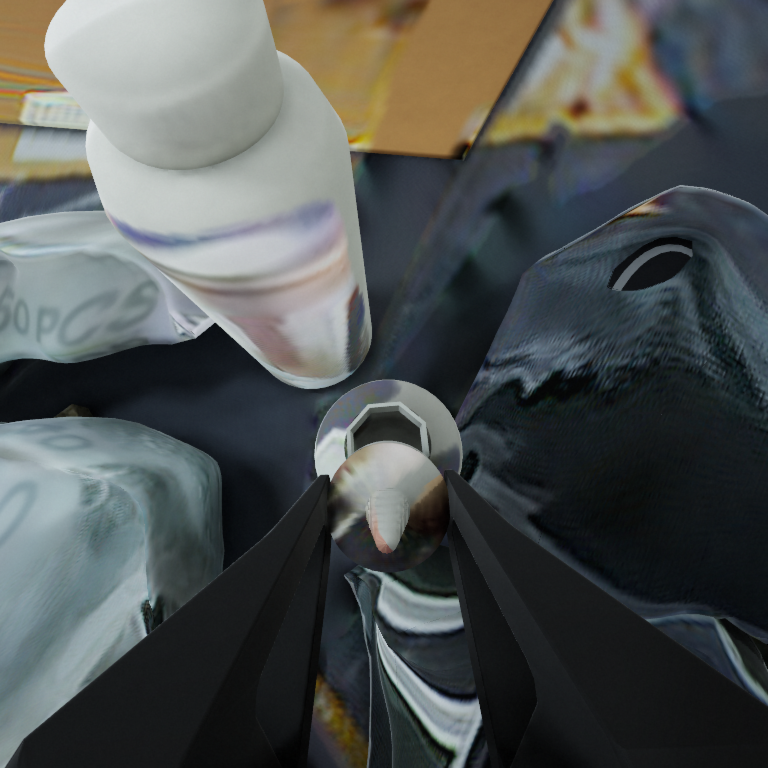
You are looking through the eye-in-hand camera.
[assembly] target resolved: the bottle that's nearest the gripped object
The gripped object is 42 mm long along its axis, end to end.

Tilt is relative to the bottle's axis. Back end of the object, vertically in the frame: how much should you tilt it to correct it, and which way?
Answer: 11°, up
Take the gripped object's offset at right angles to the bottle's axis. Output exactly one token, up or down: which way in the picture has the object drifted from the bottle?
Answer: down
